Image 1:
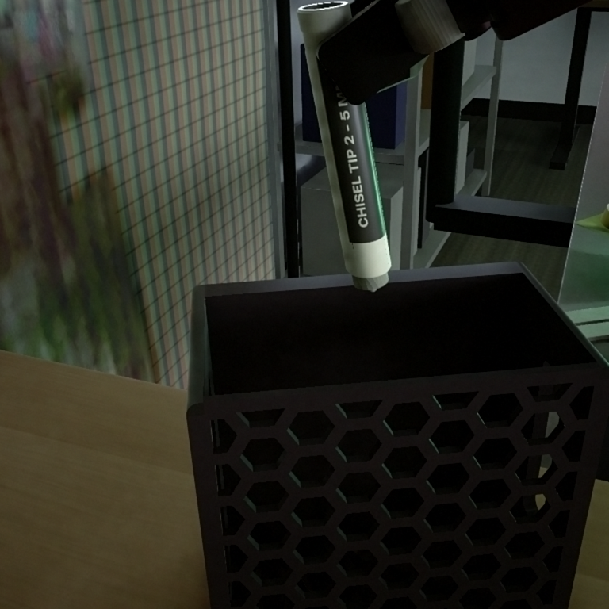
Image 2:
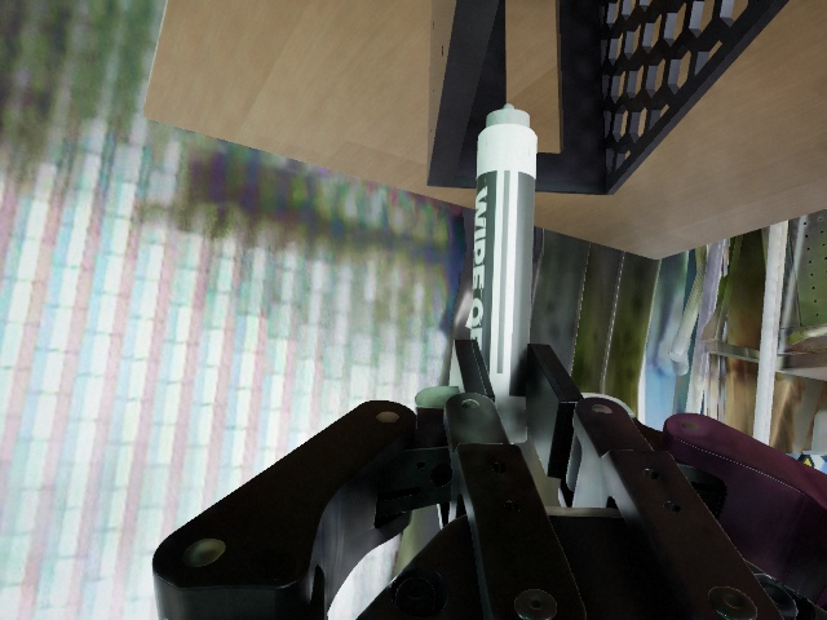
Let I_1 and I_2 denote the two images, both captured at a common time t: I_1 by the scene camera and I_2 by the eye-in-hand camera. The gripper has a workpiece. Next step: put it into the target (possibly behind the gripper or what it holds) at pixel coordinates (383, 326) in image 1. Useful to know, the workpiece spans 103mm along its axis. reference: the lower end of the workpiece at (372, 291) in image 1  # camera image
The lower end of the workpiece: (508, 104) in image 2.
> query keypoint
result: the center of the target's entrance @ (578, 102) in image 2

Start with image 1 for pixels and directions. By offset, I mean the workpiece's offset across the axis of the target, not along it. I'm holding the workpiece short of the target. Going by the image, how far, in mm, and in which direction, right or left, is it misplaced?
4 mm, left
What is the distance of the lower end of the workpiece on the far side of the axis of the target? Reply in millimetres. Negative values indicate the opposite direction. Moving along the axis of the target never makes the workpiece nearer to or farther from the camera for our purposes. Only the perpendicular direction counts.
+22
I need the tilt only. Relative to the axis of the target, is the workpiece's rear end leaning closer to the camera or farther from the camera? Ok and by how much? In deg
1 degree closer
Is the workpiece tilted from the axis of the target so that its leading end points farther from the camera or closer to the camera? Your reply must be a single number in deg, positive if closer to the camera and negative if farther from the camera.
-1
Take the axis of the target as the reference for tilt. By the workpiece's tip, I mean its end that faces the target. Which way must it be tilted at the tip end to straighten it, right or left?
left
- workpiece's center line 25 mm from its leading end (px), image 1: (362, 230)
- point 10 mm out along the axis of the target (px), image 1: (384, 301)
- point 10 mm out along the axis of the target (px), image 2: (580, 131)
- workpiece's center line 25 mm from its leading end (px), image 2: (505, 183)
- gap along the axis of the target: 2 mm
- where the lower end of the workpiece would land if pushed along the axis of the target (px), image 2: (508, 97)
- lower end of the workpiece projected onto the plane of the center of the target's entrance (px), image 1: (372, 296)
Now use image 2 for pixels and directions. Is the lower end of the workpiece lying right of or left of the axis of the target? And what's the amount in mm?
21 mm left
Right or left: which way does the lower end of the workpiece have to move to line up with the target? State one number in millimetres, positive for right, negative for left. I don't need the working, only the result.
+21
